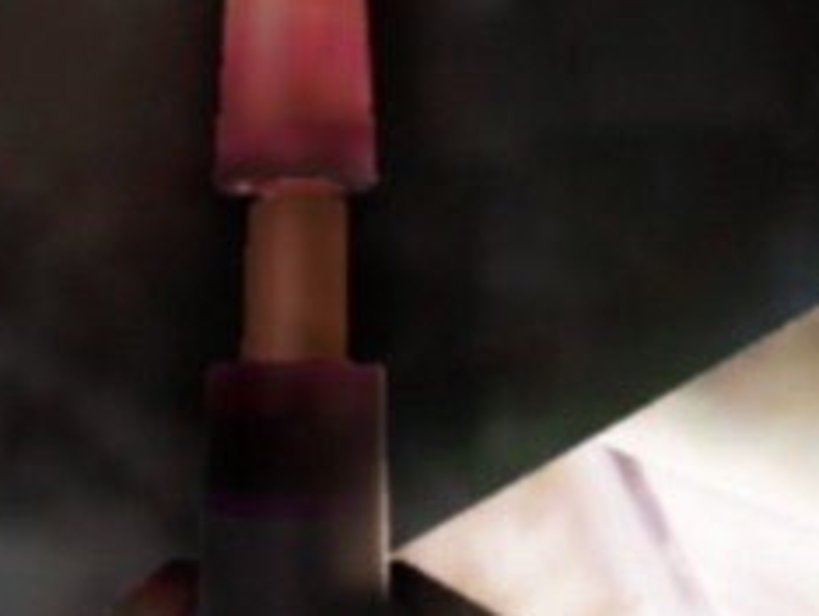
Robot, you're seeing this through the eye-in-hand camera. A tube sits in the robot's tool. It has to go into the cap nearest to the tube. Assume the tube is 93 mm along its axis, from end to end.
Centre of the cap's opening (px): [295, 188]
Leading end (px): [297, 202]
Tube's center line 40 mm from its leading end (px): [293, 538]
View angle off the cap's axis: 83 degrees
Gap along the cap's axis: 1.8 mm
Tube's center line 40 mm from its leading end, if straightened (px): [294, 529]
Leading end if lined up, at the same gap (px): [294, 204]
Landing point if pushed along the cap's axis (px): [297, 186]
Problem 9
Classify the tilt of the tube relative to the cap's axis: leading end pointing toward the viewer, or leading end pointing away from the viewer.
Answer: Away
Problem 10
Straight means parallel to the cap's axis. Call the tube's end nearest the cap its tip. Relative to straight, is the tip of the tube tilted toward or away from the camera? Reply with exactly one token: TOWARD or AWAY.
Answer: AWAY
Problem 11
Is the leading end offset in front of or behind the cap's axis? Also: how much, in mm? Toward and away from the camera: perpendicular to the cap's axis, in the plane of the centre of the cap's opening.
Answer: Hard to tell from this view: probably between 8.0 mm in front and 5.0 mm behind. A closer look or another angle would help.
